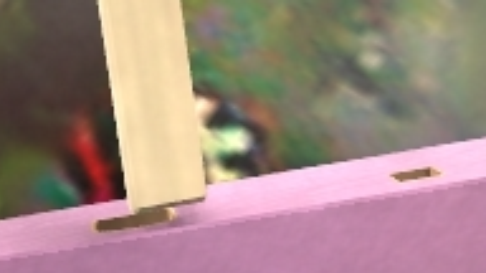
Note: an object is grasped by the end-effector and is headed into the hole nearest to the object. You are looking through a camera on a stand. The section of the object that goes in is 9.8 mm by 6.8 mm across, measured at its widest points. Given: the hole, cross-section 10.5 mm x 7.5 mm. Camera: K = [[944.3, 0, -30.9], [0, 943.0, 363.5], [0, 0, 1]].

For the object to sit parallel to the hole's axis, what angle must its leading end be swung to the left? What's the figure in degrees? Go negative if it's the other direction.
1

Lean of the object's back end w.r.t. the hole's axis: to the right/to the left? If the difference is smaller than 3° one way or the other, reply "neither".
neither

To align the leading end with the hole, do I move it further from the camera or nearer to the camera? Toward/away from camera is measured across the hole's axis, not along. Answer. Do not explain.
Further

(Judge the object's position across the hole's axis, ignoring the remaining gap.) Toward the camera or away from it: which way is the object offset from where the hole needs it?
Toward

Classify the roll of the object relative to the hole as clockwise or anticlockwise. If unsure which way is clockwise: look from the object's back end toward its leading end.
Anticlockwise

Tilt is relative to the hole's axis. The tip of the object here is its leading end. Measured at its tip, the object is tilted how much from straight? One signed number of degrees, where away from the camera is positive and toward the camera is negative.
-12°

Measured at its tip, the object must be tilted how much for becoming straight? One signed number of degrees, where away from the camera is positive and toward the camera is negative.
+12°

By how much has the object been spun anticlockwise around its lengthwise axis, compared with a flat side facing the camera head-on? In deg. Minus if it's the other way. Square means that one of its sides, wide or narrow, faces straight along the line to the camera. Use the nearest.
9
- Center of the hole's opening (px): (133, 221)
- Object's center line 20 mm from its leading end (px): (145, 51)
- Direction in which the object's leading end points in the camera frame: [0.18, 0.97, 0.15]
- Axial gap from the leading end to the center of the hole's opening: 2.1 mm
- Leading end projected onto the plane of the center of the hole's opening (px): (171, 223)
